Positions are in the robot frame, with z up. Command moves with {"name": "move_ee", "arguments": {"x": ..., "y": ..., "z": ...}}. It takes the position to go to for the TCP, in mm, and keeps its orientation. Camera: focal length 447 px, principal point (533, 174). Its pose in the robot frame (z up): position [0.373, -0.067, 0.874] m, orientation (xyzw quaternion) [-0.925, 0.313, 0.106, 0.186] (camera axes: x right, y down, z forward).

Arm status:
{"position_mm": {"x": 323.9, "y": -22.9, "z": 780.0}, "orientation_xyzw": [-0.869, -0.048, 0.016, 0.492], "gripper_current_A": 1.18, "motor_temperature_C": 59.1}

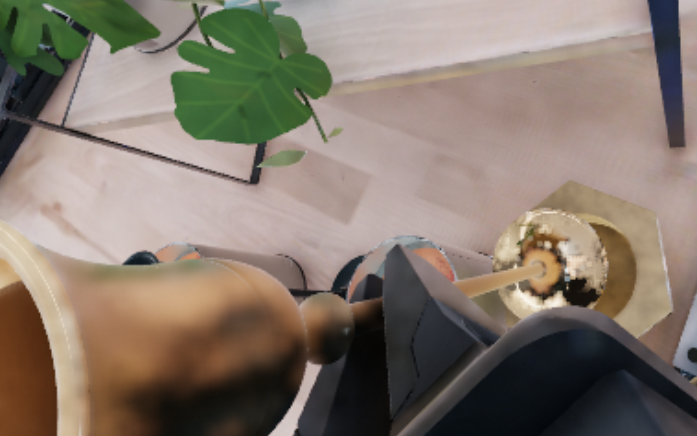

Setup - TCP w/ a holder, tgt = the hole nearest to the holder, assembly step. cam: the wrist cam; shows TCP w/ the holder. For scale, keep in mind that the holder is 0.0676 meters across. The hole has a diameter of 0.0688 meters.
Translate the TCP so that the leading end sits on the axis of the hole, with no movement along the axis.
{"name": "move_ee", "arguments": {"x": 335.1, "y": -31.9, "z": 780.0}}
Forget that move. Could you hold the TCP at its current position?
{"name": "move_ee", "arguments": {"x": 323.9, "y": -22.9, "z": 780.0}}
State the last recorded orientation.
[-0.869, -0.048, 0.016, 0.492]
